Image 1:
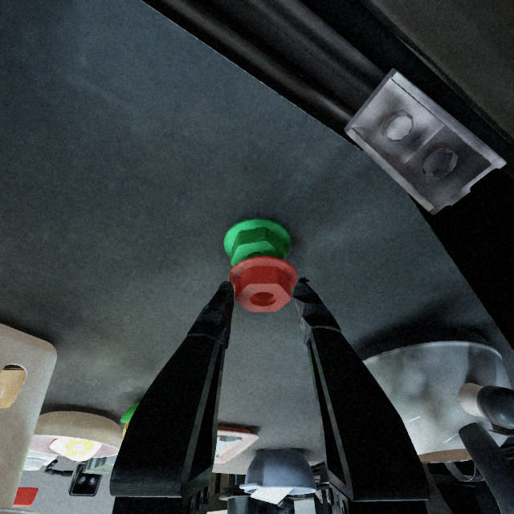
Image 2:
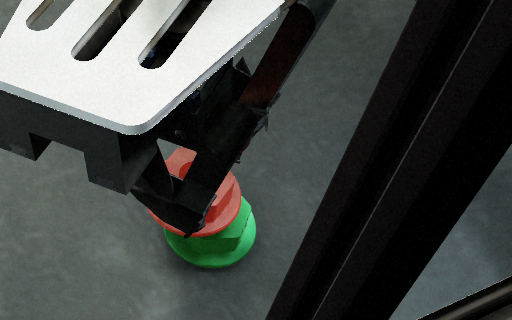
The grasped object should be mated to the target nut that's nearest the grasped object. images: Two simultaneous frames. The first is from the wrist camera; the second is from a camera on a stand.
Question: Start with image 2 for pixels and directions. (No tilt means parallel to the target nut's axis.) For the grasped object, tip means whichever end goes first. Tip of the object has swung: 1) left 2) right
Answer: 2

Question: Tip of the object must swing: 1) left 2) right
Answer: 1
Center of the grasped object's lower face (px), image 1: (262, 277)
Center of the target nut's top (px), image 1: (257, 260)
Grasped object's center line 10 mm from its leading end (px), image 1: (263, 294)
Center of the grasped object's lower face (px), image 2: (192, 196)
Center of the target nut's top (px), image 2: (215, 209)
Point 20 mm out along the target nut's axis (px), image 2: (225, 178)
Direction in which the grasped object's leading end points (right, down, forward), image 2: [-0.16, 0.59, 0.79]
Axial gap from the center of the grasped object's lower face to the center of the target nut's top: 0.35 cm
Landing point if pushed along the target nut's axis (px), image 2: (191, 201)
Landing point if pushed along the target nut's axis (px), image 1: (262, 272)
